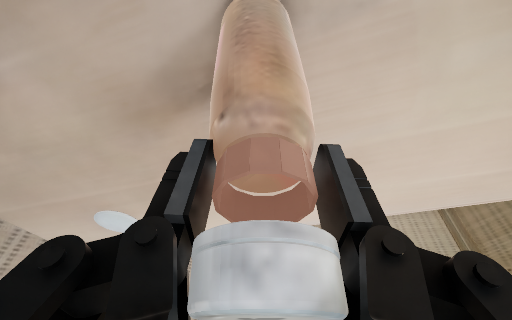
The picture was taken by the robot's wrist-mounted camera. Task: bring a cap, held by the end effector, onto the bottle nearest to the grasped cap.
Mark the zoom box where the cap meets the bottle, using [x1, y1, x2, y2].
[140, 90, 370, 320]
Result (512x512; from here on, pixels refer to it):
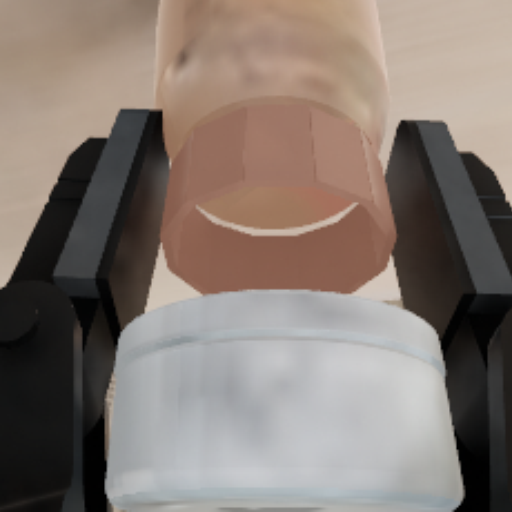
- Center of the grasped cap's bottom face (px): (277,351)
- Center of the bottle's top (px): (277,254)
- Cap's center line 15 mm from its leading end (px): (279,486)
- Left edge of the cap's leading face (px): (123,351)
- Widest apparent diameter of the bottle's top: 235 px
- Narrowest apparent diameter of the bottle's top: 129 px
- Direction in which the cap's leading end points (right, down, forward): [0.01, -0.79, 0.61]
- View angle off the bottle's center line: 57°
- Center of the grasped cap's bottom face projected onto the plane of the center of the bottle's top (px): (276,256)
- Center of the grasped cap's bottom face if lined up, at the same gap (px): (278,350)
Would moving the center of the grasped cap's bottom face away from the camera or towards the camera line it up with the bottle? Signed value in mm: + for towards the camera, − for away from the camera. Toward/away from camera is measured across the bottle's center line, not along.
0
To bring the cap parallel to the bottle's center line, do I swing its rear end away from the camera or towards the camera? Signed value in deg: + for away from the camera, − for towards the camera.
-6
